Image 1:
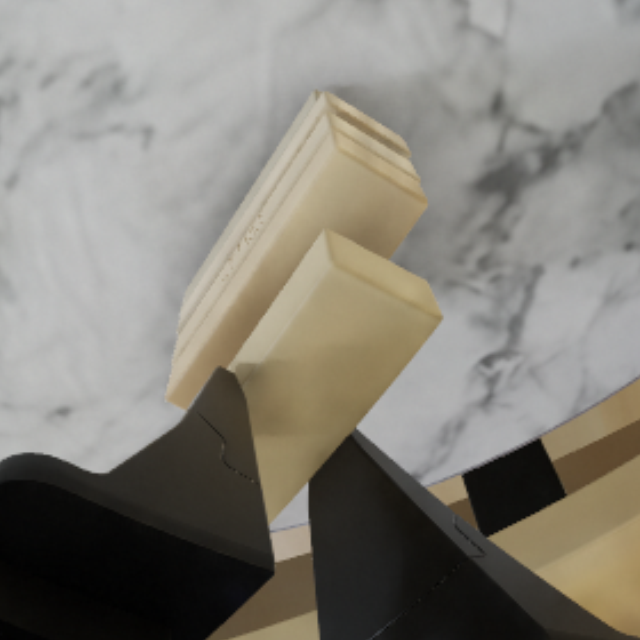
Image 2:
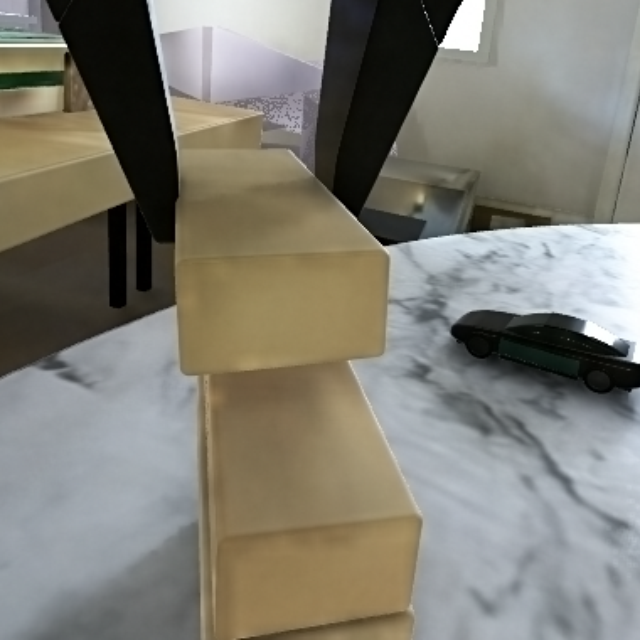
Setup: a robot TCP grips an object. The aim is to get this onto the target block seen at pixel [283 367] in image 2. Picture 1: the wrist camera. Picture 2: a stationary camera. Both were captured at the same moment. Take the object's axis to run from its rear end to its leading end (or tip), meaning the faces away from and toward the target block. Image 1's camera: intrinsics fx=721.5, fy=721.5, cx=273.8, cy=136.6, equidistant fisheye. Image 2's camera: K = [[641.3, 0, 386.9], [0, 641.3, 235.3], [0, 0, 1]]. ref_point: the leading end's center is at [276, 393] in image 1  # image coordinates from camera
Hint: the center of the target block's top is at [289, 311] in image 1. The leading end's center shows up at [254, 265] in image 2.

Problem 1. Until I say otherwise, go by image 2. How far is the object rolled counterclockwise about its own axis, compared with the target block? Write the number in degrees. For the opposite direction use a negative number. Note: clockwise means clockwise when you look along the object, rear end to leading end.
1
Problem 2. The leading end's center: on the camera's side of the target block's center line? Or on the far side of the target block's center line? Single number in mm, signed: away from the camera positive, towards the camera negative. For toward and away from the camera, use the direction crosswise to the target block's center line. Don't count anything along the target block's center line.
11.4
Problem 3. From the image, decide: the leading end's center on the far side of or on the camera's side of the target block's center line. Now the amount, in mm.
11.4 mm to the far side
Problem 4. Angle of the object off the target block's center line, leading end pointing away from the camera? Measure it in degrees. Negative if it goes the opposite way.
-1
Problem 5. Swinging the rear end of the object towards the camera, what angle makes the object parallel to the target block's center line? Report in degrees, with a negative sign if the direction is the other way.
1
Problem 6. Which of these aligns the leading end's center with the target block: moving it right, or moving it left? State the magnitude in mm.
5.6 mm right
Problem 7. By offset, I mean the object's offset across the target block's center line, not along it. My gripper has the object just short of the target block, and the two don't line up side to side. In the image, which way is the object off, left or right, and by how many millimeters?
Left, 5.6 mm
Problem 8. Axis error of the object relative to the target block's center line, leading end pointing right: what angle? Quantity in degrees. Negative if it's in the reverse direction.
3
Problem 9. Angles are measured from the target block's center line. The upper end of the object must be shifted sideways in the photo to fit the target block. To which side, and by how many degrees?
Right, 3°
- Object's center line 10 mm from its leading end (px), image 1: [277, 423]
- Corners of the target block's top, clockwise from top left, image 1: [336, 144], [433, 203], [250, 444], [161, 401]
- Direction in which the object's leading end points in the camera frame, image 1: [-0.03, -0.30, 0.95]
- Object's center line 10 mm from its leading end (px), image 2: [253, 208]
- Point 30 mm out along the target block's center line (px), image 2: [294, 187]
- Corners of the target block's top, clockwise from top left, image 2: [202, 283], [316, 282], [429, 518], [214, 545]
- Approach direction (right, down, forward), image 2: [-0.10, 0.95, 0.29]
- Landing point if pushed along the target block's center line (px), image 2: [251, 335]
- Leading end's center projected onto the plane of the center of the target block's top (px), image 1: [276, 359]
